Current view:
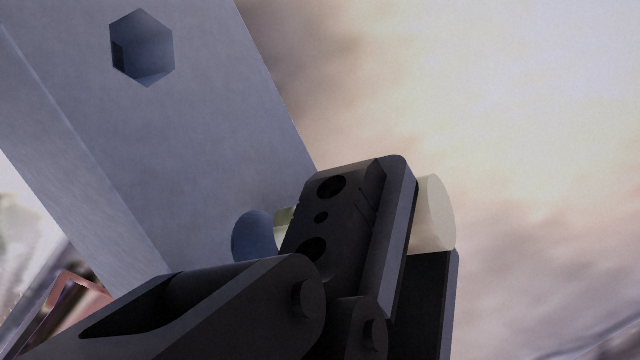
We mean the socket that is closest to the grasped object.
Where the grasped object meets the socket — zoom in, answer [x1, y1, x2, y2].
[150, 10, 500, 360]
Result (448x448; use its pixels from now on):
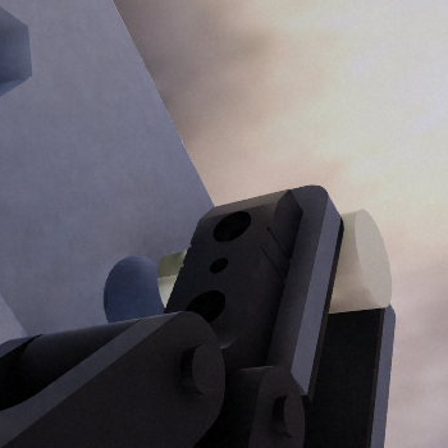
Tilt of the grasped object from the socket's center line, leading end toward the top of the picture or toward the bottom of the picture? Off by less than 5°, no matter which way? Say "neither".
Down
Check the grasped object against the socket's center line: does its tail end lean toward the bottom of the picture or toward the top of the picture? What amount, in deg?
13° up
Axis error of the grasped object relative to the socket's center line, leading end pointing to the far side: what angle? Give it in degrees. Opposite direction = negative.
-13
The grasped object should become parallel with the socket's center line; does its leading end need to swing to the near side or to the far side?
Far side
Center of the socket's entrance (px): (141, 303)
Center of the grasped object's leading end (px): (179, 290)
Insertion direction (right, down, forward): [-0.72, 0.00, 0.70]
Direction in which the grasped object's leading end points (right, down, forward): [-0.86, 0.18, 0.48]
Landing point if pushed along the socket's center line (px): (142, 287)
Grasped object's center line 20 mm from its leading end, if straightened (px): (258, 298)
